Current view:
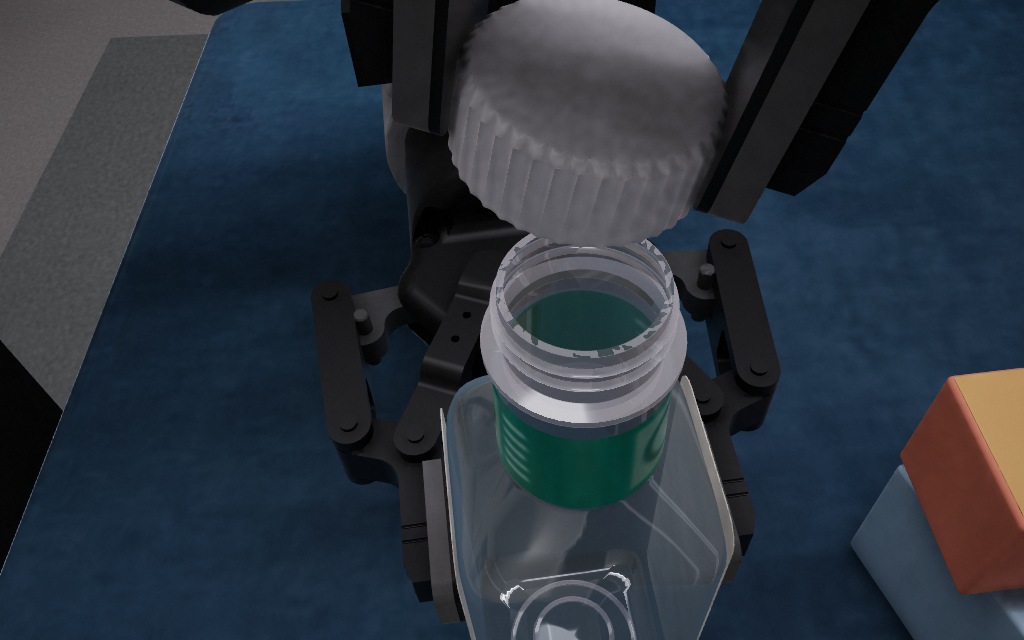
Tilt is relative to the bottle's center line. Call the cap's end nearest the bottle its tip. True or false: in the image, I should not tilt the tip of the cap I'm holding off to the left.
True

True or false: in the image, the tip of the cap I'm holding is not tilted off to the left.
False

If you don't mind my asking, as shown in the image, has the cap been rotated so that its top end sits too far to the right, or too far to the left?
Its top end sits 12° too far to the right.

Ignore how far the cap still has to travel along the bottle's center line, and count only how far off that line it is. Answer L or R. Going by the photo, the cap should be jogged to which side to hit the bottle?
R

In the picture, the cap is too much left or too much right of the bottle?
Too much left
